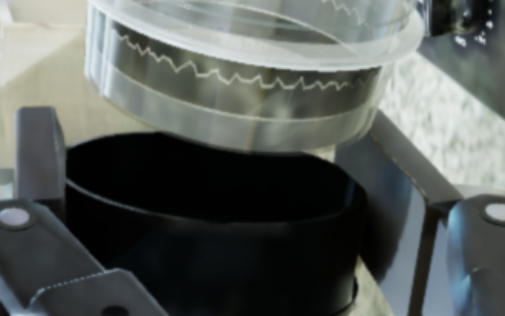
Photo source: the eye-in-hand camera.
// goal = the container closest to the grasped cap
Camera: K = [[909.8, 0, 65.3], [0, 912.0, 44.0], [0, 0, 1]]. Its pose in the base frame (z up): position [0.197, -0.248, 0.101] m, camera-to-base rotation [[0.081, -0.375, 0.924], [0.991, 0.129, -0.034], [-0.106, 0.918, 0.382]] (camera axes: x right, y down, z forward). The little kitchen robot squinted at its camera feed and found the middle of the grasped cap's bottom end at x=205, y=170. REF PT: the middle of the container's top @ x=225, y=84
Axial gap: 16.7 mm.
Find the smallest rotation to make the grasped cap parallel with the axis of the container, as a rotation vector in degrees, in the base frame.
[4, 13, 0]

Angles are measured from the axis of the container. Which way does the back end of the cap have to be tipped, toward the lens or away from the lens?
Away from the lens

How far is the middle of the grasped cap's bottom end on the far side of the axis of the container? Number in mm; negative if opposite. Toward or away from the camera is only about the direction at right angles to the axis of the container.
-0.6

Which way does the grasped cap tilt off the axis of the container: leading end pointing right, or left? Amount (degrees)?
6° left

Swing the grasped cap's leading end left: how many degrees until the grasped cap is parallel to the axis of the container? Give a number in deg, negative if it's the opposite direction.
-6

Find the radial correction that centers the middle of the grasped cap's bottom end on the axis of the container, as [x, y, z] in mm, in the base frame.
[0.5, 0.7, 0.0]

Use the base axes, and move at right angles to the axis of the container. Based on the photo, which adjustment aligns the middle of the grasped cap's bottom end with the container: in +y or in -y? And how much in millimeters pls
0.7 mm +y
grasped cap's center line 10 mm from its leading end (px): x=201, y=225
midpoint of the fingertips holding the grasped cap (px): x=193, y=148
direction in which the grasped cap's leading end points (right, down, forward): [0.05, -0.99, -0.16]
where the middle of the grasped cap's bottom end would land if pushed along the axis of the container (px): x=221, y=84
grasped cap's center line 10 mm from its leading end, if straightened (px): x=196, y=218
